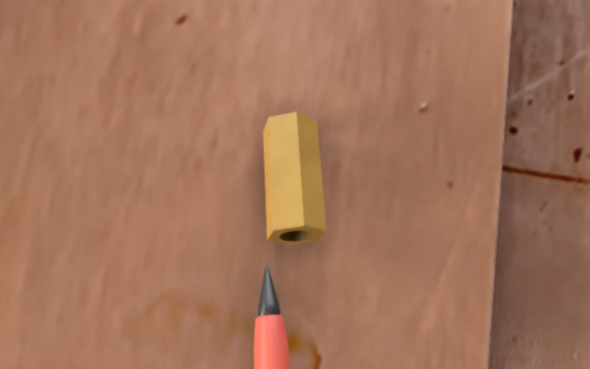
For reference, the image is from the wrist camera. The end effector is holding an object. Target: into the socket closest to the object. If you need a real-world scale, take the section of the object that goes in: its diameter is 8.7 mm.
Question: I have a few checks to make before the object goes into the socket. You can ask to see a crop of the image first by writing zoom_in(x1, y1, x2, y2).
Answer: zoom_in(140, 159, 350, 369)
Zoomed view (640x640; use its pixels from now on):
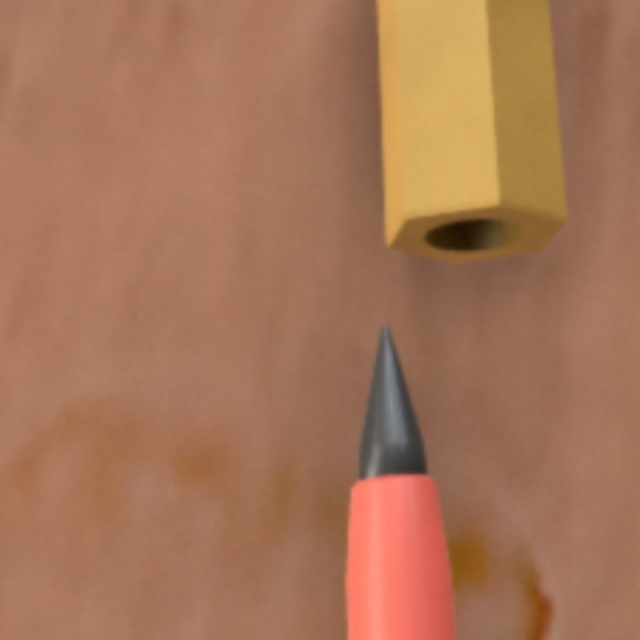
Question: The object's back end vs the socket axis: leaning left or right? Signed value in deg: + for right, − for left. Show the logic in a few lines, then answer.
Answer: Leading end at (385,327)
20 mm back along its center line: (398,558)
If it were straight, that would be at (393,559)
The difference has a component of 4.8 px right
At about 11.86 px/mm, that's 4.8 / 11.86 = 0.4 mm
Its back end leans asin(0.4 / 20) = 1° that way, so its leading end points left
Answer: 1
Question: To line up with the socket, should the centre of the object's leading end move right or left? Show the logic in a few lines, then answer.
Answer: Leading end at (385,327), socket at (475,235)
Gap along the axis ≈ 9.4 mm
Pushed straight in, it lands at (381,227)
Its miss has a component of 93.7 px left
Scale that way ≈ 10.72 px/mm
Offset = 93.7 / 10.72 = 8.7 mm
Answer: right
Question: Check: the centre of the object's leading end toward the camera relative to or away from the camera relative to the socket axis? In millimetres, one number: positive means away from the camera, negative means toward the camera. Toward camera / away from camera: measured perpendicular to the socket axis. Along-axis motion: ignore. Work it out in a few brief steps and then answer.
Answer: Leading end at (385,327), socket at (475,235)
Gap along the axis ≈ 9.4 mm
Pushed straight in, it lands at (381,227)
Its miss has a component of 13.3 px toward the camera
Scale that way ≈ 3.35 px/mm
Offset = 13.3 / 3.35 = 4.0 mm
Answer: -4.0
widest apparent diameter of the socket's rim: 102 px
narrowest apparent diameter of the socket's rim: 32 px
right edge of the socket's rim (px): (527,233)
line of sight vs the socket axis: 72 degrees
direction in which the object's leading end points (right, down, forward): [-0.08, -0.92, 0.39]
